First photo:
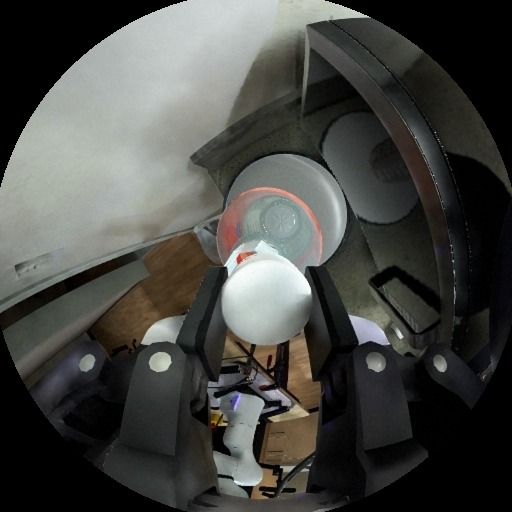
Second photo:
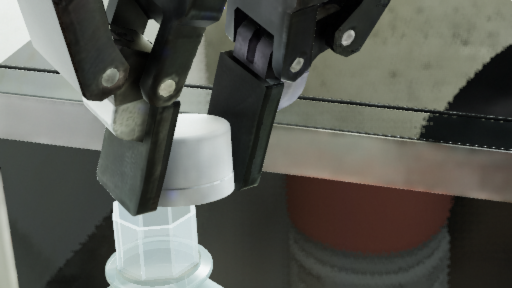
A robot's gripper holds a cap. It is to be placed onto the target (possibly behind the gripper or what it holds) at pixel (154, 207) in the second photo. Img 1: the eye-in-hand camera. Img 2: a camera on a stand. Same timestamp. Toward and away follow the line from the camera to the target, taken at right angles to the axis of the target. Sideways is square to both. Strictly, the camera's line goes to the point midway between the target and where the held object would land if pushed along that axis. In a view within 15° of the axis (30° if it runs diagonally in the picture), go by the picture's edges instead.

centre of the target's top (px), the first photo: x=250, y=275
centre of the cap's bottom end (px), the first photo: x=265, y=289
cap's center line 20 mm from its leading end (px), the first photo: x=266, y=306
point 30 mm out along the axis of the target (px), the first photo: x=229, y=312
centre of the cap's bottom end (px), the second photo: x=181, y=191
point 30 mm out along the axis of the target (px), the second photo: x=146, y=115
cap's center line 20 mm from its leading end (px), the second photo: x=177, y=125
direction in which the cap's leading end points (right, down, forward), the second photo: [0.05, 0.97, 0.25]
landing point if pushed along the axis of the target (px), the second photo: x=182, y=204
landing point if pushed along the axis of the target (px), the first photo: x=266, y=285

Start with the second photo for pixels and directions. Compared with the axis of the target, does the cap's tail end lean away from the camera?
yes

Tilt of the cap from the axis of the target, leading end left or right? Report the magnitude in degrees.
0°

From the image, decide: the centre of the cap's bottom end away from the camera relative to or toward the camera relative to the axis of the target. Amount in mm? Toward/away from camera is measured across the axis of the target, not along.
away, 0.6 mm

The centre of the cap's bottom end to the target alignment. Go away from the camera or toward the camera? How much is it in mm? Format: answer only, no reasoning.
toward, 0.6 mm

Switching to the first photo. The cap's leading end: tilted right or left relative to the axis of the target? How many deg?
left, 3°

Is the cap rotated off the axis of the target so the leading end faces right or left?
left
